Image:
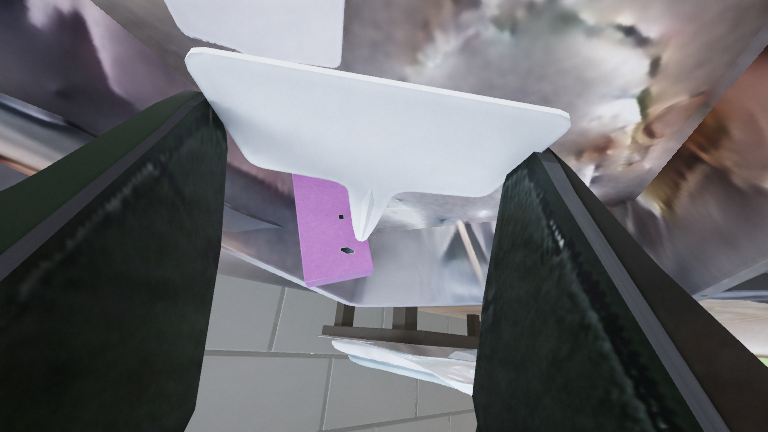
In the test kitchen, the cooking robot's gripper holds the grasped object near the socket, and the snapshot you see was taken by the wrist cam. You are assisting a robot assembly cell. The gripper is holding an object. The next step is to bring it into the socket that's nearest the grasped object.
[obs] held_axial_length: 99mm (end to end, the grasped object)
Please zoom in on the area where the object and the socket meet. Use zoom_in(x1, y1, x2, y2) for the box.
zoom_in(300, 190, 400, 290)
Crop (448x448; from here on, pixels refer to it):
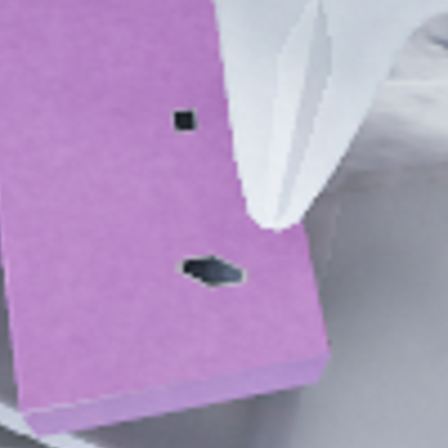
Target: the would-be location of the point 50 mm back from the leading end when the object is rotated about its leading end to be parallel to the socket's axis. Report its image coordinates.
[318, 9]
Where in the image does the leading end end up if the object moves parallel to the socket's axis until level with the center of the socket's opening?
[260, 281]
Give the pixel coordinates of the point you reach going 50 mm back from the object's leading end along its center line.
[307, 54]
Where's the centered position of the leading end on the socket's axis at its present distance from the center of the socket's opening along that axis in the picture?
[216, 212]
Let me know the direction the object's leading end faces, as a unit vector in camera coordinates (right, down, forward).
[-0.13, 0.33, 0.94]
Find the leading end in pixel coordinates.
[272, 224]
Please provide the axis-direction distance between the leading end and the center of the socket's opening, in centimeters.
2.33 cm
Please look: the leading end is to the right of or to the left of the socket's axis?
right
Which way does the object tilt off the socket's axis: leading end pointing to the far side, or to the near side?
far side
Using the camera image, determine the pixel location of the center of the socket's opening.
[212, 271]
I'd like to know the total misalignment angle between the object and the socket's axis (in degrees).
4 degrees
